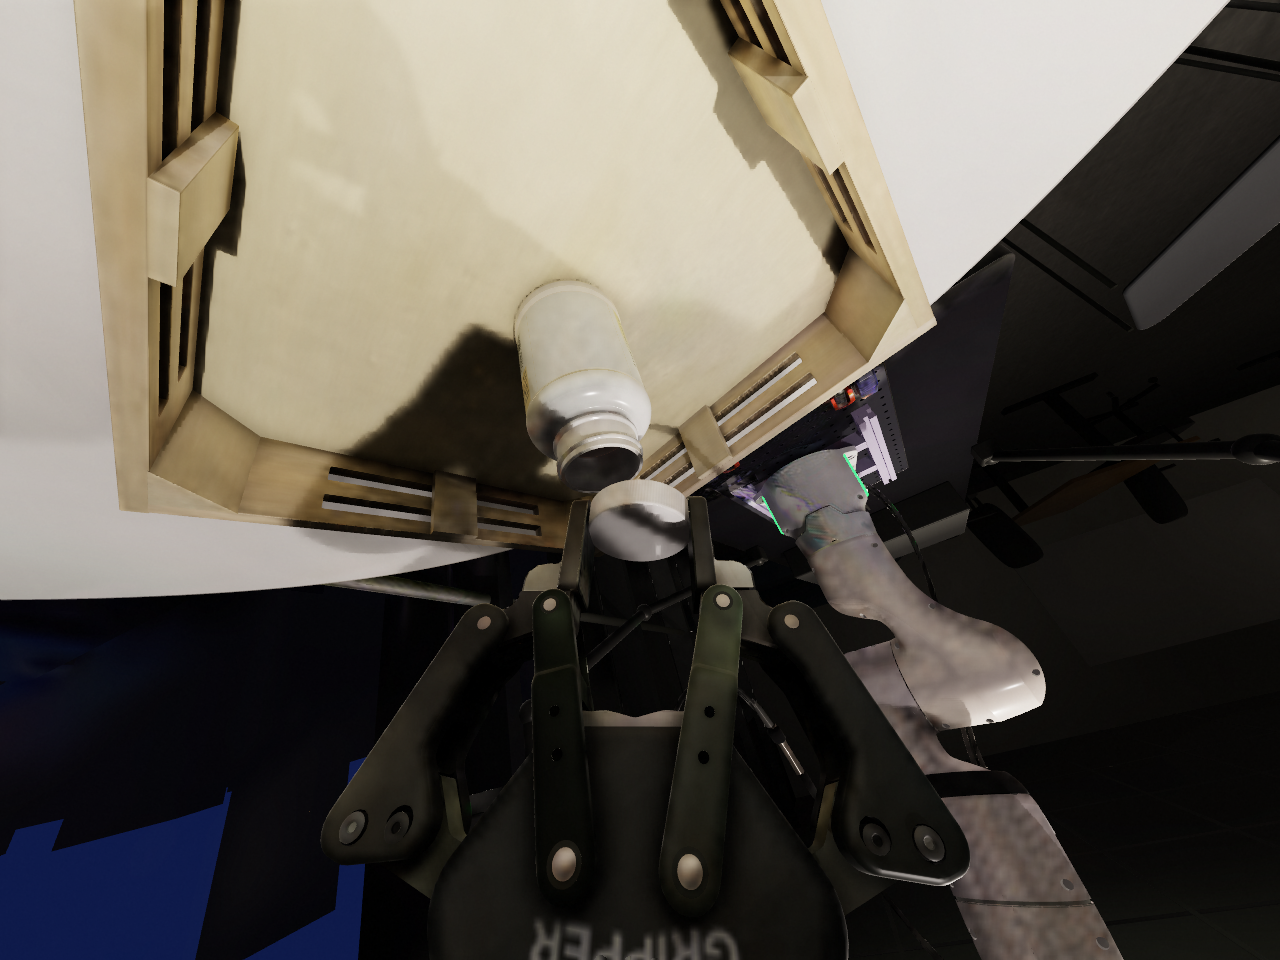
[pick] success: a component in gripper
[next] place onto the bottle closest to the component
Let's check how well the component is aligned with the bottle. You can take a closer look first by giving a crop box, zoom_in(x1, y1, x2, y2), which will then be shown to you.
zoom_in(480, 370, 730, 620)
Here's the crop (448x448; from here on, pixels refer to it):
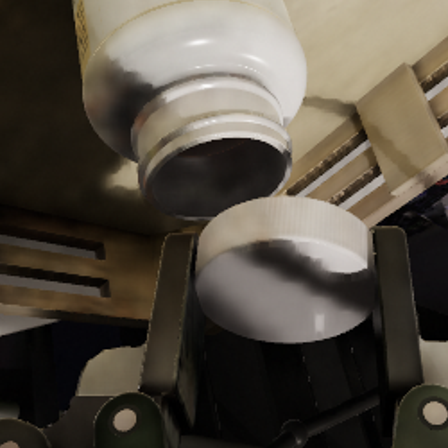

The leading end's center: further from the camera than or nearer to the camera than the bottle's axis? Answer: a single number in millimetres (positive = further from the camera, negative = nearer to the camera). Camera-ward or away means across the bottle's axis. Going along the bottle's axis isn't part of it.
5.6

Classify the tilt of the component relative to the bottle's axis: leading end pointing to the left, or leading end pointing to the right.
right

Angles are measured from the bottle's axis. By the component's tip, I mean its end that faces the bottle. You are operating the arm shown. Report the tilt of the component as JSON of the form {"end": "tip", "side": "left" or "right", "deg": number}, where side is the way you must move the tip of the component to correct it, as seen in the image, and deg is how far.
{"end": "tip", "side": "left", "deg": 14.1}

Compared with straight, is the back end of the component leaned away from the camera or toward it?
Toward the camera

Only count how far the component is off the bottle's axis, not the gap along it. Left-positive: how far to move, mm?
10.4 mm

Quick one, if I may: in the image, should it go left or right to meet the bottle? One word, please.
left
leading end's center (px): (287, 255)
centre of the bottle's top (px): (220, 180)
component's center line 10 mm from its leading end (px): (286, 292)
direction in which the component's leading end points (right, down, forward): [0.02, -0.74, 0.67]
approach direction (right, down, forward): [-0.25, -0.82, 0.52]
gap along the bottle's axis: 20.6 mm
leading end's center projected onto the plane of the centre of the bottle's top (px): (266, 182)
